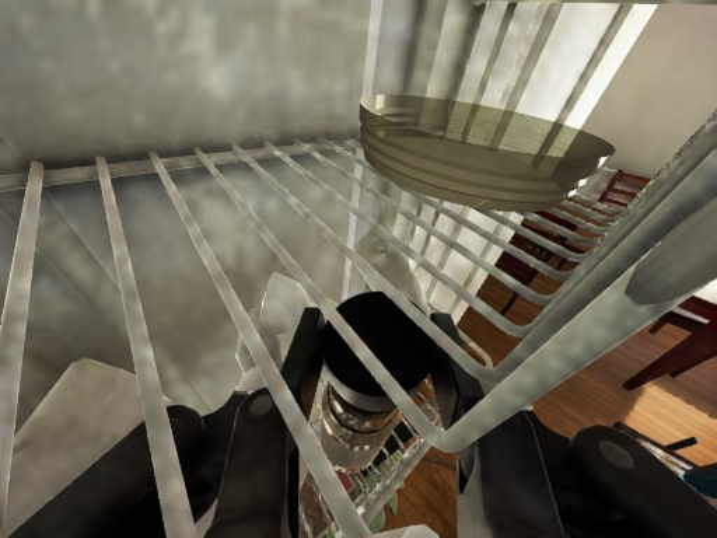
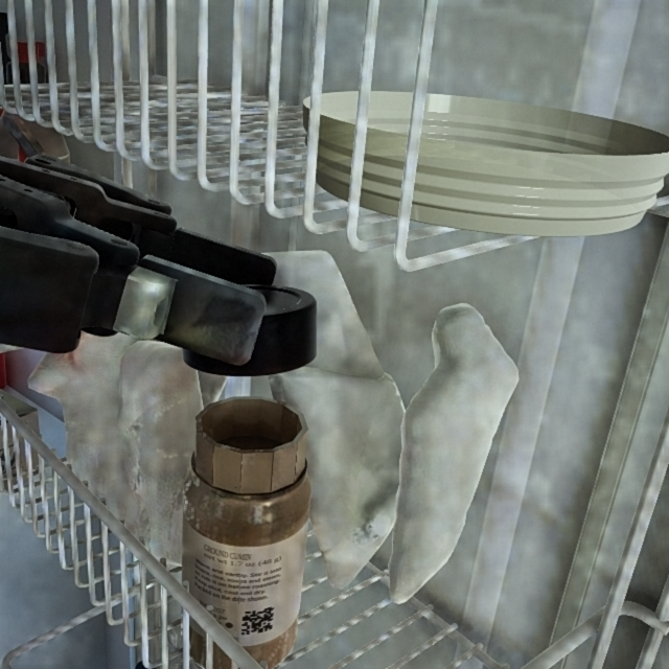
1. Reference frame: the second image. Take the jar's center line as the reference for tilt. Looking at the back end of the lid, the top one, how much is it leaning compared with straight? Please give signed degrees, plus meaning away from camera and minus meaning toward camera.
+7.2°

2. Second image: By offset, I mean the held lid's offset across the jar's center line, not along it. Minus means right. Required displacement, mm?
-2 mm

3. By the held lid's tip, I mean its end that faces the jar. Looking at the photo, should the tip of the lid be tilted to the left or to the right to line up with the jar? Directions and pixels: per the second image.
To the left.
